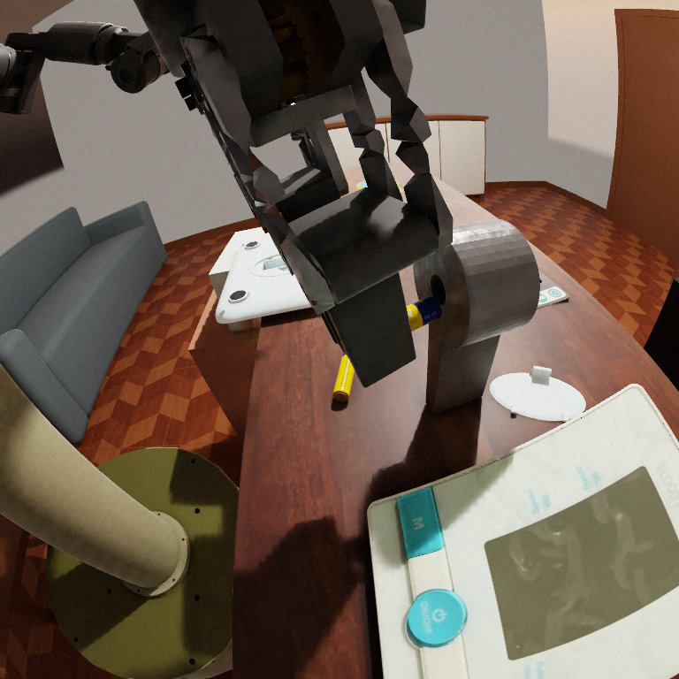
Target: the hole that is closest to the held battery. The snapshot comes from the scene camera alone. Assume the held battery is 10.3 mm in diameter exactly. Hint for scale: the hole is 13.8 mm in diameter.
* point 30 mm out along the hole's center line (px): x=373, y=305
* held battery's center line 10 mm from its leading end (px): x=418, y=314
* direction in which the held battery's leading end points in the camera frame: [0.90, -0.42, 0.13]
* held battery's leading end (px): x=438, y=305
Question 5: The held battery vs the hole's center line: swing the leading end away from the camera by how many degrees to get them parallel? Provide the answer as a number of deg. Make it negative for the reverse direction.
-2
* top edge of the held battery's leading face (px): x=433, y=294
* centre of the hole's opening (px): x=437, y=289
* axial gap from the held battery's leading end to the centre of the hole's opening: 3 mm
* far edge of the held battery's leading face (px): x=433, y=306
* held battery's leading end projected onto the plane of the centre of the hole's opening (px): x=444, y=303
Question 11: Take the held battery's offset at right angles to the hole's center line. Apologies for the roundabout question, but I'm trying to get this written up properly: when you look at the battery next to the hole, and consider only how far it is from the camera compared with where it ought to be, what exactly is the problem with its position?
It's too close to the camera
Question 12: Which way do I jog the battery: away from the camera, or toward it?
away
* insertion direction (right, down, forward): [0.96, -0.26, 0.11]
